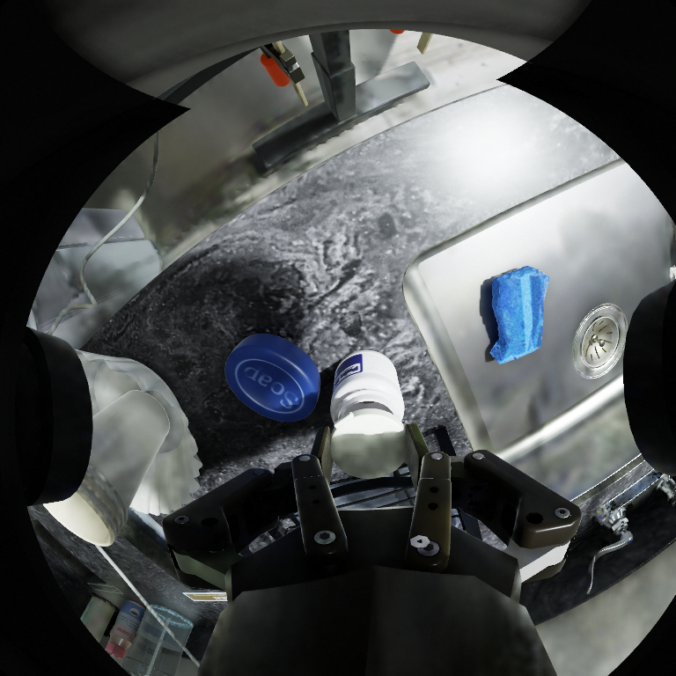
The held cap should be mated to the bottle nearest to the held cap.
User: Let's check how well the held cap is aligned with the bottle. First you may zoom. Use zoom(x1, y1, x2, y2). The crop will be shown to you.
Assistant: zoom(300, 360, 430, 490)
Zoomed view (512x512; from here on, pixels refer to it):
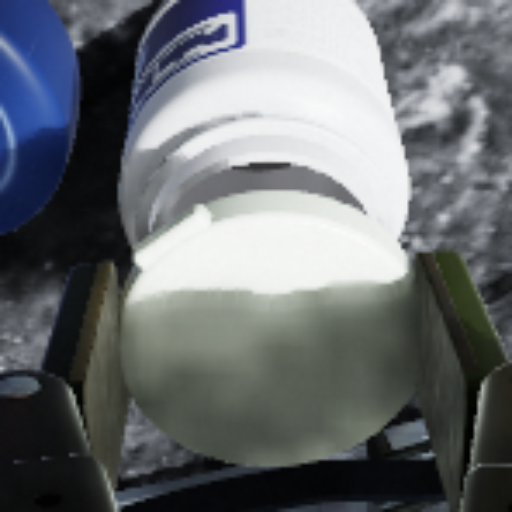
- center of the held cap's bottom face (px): (271, 321)
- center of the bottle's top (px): (266, 254)
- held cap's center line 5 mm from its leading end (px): (272, 341)
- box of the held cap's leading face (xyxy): [120, 189, 423, 436]
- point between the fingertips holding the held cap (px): (270, 319)
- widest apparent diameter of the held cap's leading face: 303 px
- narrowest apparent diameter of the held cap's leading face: 246 px
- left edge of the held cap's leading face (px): (120, 327)
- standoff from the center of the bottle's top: 19.0 mm
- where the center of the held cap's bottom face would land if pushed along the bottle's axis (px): (267, 245)
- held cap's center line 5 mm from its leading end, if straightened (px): (272, 343)

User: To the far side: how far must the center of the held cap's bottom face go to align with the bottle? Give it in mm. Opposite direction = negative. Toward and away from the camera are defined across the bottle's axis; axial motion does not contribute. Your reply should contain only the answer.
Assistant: 1.6

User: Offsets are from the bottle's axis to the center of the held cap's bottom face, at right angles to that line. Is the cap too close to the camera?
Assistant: Yes.

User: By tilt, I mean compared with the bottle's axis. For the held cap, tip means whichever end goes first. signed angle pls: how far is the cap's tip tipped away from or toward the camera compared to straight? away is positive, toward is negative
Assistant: +4°

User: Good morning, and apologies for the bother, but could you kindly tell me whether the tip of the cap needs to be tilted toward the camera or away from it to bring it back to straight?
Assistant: Toward
